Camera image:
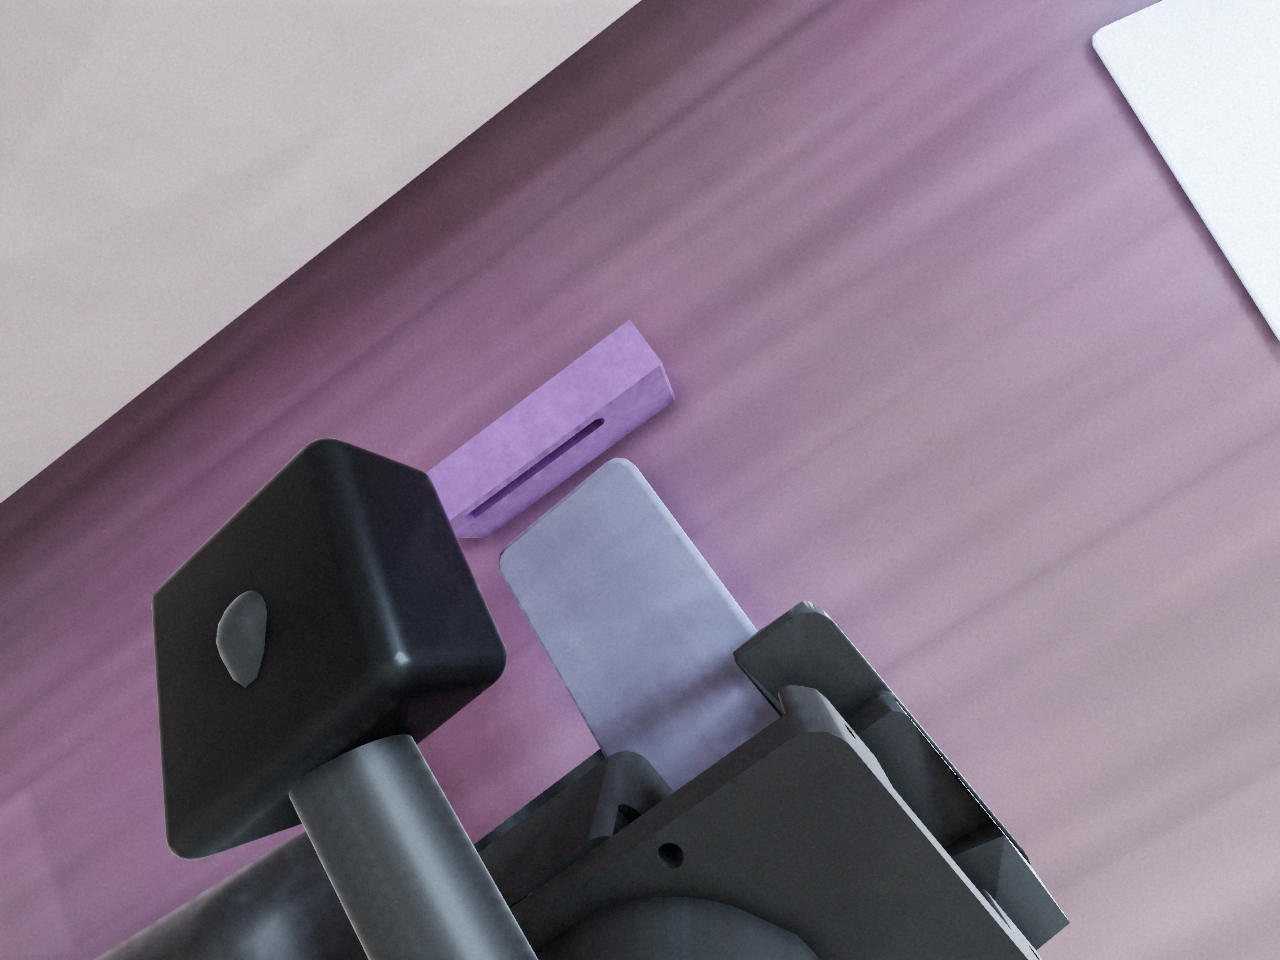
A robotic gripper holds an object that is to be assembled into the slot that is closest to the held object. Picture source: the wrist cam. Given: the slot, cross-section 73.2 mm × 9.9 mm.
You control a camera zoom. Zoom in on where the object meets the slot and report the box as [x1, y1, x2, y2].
[230, 290, 840, 900]
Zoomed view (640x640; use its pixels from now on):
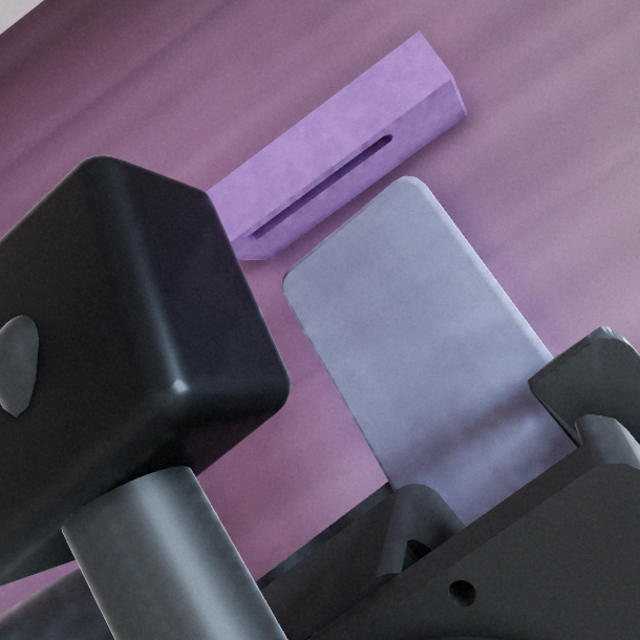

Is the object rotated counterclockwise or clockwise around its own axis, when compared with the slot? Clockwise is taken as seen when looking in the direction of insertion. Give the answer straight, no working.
Counterclockwise

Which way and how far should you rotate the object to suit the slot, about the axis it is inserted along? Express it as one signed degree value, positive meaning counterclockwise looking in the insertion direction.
-5°

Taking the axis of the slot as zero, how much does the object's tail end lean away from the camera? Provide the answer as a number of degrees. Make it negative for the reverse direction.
-7

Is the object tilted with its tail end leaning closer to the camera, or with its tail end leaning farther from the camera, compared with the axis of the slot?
Closer
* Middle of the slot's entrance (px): [318, 189]
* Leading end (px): [343, 225]
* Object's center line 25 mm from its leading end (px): [376, 277]
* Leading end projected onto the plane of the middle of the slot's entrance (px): [319, 188]
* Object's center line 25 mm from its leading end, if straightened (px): [377, 278]
